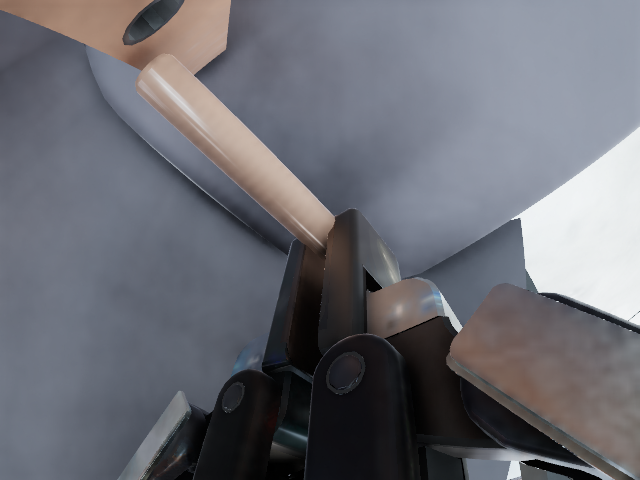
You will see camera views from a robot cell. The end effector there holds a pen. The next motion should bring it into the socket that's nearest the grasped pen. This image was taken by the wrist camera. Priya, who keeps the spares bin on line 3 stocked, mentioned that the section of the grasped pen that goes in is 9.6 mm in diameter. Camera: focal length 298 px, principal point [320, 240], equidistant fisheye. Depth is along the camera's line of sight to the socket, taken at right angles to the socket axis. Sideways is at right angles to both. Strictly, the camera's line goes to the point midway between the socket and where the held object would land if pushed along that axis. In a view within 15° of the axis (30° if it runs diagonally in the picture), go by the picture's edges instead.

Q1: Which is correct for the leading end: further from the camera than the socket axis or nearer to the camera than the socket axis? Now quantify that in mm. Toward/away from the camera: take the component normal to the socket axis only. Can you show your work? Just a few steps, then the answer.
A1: Leading end at [149, 69], socket at [154, 18]
Gap along the axis ≈ 4.8 mm
Pushed straight in, it lands at [135, 52]
Its miss has a component of 13.6 px further from the camera
Scale that way ≈ 1.79 px/mm
Offset = 13.6 / 1.79 = 7.6 mm
Answer: Further, 7.6 mm
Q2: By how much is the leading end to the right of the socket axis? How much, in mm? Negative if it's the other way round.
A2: -6.3
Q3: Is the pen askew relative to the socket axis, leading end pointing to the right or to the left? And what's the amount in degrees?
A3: Left, 5°
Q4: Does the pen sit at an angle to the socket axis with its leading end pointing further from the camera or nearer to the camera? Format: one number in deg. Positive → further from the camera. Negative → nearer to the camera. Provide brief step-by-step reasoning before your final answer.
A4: Leading end at [149, 69]
50 mm back along its center line: [317, 229]
If it were straight, that would be at [305, 243]
The difference has a component of 2.0 px further from the camera
At about 2.12 px/mm, that's 2.0 / 2.12 = 0.9 mm
Its rear end leans asin(0.9 / 50) = 1° that way, so its leading end points nearer to the camera
Answer: -1
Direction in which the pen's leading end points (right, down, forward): [-0.62, -0.58, -0.53]
